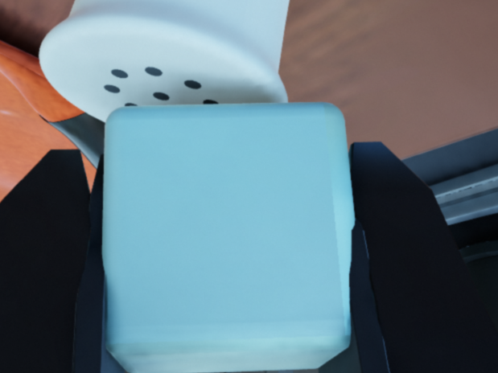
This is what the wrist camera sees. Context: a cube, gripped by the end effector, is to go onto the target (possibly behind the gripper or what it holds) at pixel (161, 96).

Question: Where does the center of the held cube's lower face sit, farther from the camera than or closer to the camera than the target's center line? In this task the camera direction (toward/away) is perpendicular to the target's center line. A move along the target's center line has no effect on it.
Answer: farther

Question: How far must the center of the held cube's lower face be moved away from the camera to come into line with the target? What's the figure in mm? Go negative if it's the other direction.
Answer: -1.3

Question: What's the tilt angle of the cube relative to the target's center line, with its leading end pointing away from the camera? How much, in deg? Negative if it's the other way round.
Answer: 0

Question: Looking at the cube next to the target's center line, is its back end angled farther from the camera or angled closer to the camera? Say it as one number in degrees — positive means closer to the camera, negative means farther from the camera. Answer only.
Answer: 0

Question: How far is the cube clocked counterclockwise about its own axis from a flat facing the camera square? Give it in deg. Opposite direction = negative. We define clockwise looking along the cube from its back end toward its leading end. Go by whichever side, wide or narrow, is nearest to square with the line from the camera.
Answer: -2

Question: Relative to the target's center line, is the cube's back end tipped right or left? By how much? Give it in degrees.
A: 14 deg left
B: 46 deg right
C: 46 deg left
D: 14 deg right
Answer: D

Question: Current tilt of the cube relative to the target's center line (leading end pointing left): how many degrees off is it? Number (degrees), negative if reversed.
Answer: 14

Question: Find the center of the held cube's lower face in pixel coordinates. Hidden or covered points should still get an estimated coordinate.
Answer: (221, 141)

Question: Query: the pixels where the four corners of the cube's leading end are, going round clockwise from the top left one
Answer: (103, 100), (345, 94), (312, 172), (124, 177)

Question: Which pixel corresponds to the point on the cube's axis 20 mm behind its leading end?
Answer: (228, 314)

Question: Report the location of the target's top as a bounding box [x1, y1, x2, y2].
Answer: [36, 27, 286, 149]

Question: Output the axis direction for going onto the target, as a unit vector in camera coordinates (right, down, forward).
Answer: [0.20, -0.89, 0.41]

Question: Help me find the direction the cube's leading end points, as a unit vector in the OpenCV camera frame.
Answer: [-0.04, -0.92, 0.39]

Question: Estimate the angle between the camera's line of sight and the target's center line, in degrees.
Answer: 65 deg

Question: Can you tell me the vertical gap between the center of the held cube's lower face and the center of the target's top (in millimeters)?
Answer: 3.2 mm

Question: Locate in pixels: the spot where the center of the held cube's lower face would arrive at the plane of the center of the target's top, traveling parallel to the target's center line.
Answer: (227, 116)
